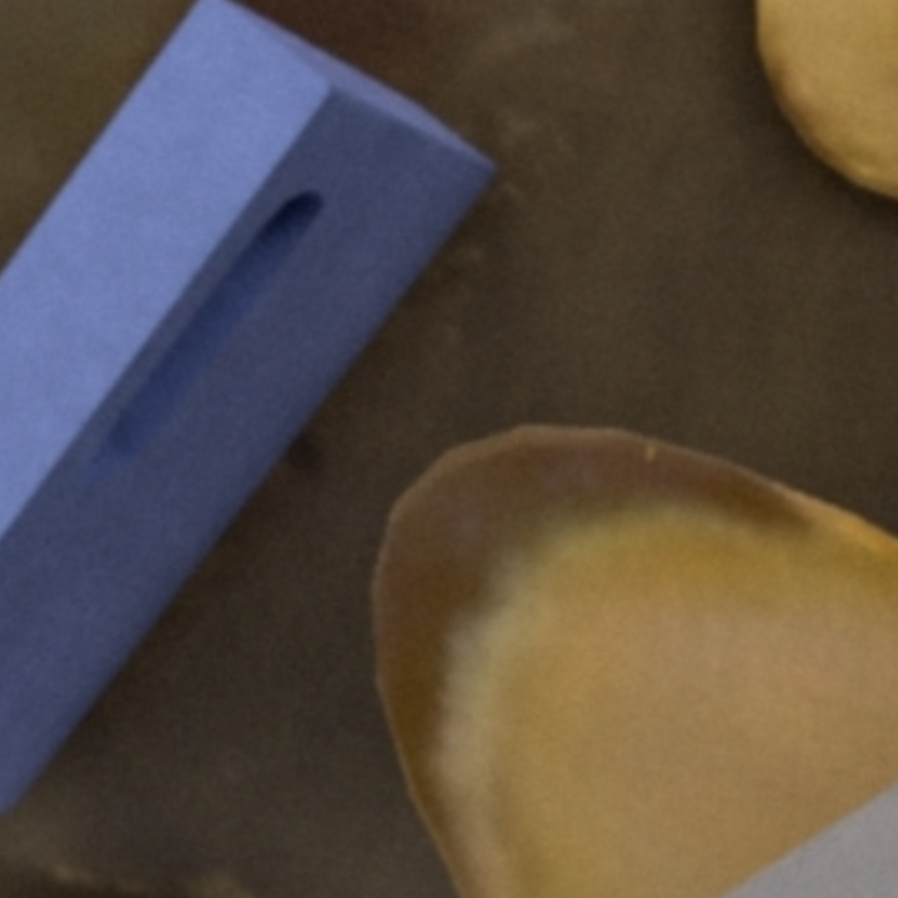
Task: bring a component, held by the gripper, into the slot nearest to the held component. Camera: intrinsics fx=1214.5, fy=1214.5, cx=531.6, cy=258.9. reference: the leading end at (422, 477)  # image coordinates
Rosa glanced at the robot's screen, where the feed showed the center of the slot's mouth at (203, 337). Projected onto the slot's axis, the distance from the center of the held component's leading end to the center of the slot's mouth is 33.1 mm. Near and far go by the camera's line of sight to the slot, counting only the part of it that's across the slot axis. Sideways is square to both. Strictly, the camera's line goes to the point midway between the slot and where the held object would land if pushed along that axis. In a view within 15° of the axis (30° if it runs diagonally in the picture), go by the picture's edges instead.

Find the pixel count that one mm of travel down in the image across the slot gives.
8.3
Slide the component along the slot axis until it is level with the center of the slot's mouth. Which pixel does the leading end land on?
(208, 293)
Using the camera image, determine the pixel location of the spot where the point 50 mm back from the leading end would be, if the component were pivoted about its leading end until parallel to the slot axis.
(783, 785)
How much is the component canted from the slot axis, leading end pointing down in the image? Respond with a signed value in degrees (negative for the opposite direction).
-5.9
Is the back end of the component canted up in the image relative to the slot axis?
no
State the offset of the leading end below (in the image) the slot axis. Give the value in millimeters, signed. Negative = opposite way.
-4
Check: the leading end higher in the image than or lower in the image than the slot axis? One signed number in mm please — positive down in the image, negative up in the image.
-4
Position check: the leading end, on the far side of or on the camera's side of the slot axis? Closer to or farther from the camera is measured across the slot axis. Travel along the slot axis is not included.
camera's side
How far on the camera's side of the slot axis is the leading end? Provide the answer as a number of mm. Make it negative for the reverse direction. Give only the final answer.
9
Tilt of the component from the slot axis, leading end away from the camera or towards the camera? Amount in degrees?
towards, 3.9 degrees
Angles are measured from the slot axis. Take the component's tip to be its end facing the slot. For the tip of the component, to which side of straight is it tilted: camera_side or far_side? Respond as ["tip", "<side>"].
["tip", "camera_side"]
